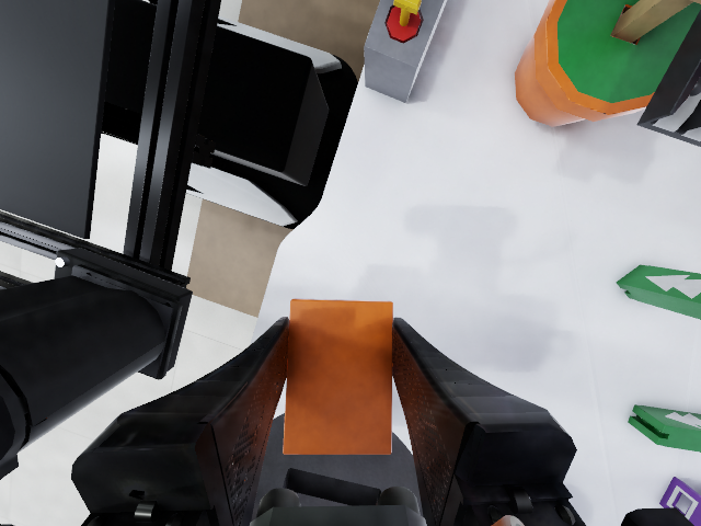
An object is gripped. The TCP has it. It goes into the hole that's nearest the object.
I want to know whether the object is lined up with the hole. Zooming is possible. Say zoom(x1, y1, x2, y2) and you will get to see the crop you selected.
zoom(160, 166, 520, 526)
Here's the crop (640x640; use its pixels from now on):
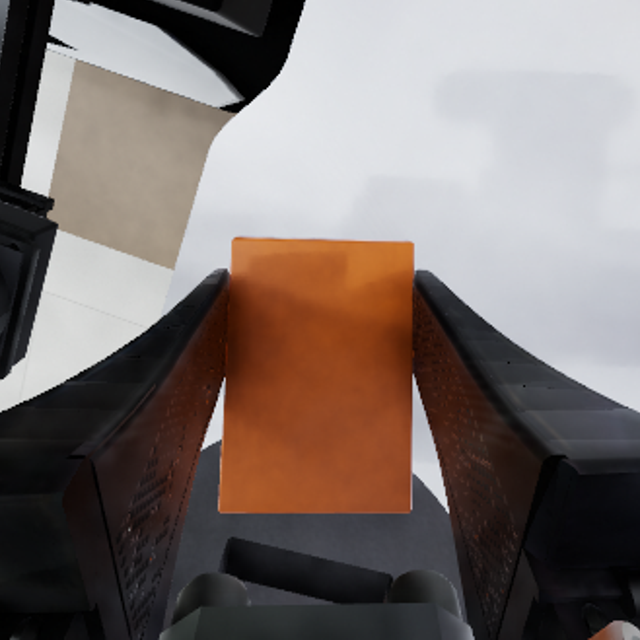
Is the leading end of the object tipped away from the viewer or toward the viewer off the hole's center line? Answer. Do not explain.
toward
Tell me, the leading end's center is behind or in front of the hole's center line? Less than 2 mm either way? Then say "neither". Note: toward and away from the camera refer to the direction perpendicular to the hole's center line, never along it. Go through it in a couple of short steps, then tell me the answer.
Leading end at (316, 503), hole at (307, 574)
Gap along the axis ≈ 34.0 mm
Pushed straight in, it lands at (295, 601)
Its miss has a component of 29.9 px toward the viewer
Scale that way ≈ 4.06 px/mm
Offset = 29.9 / 4.06 = 7.4 mm
Answer: in front
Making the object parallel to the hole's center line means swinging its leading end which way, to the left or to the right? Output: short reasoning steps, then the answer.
Leading end at (316, 503)
50 mm back along its center line: (321, 311)
If it were straight, that would be at (351, 337)
The difference has a component of 36.6 px to the left
At about 3.85 px/mm, that's 36.6 / 3.85 = 9.5 mm
Its rear end leans asin(9.5 / 50) = 11° that way, so its leading end points to the right
Answer: left
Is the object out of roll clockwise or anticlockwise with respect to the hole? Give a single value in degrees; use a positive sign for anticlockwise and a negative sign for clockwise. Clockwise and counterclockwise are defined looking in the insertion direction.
5
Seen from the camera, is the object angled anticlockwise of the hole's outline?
Yes
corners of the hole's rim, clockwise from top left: (228, 536), (393, 574), (395, 617), (216, 574)
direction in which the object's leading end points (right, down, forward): [-0.03, 1.00, -0.09]
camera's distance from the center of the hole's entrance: 17.1 cm
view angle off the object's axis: 56°
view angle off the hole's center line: 35°
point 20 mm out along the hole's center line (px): (319, 520)
